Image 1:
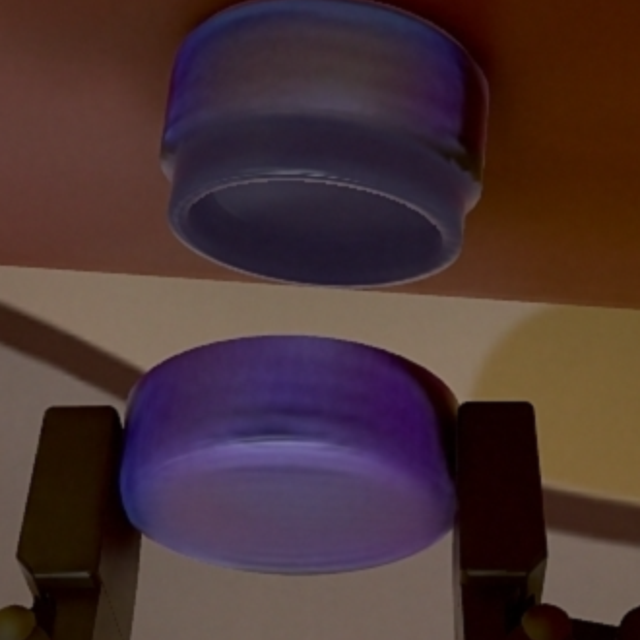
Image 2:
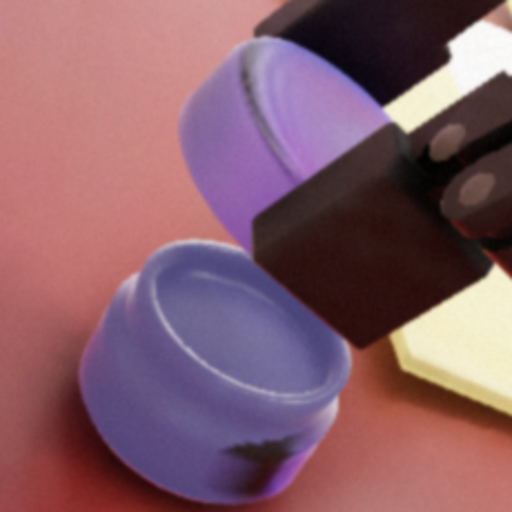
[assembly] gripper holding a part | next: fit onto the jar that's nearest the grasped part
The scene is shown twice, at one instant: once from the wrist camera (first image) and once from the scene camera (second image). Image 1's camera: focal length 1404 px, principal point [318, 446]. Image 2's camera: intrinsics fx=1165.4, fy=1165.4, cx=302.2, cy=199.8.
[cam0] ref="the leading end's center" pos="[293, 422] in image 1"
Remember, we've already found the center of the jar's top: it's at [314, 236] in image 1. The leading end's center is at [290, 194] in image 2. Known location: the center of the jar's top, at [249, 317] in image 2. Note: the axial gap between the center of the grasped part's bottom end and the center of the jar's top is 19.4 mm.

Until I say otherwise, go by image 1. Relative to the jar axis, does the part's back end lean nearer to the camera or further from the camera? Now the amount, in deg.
Nearer, 14°

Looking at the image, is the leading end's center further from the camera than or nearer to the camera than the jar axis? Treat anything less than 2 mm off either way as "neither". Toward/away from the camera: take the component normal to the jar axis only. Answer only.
Further

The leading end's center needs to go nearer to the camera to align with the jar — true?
Yes

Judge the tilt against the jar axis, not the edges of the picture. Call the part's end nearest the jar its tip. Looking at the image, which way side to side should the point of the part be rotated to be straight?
Right

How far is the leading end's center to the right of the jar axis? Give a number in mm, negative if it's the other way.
-0.1
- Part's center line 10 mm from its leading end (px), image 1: [291, 509]
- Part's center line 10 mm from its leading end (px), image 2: [343, 144]
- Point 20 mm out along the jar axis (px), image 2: [318, 203]
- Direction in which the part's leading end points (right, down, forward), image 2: [-0.66, 0.61, 0.45]
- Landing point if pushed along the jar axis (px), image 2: [224, 306]
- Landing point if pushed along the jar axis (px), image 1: [312, 249]
